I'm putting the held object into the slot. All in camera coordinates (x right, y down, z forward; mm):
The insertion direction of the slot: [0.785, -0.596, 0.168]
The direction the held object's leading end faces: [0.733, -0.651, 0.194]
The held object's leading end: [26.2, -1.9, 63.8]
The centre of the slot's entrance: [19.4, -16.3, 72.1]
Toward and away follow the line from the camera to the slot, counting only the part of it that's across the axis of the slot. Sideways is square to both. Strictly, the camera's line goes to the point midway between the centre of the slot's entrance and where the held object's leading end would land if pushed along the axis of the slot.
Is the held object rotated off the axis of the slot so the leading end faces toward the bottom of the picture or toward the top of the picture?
up
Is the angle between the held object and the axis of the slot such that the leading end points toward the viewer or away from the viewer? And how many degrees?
away, 1.1°
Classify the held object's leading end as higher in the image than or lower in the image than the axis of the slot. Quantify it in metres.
lower, 0.0162 m
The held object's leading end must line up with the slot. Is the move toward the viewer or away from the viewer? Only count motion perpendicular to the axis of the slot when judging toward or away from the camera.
away
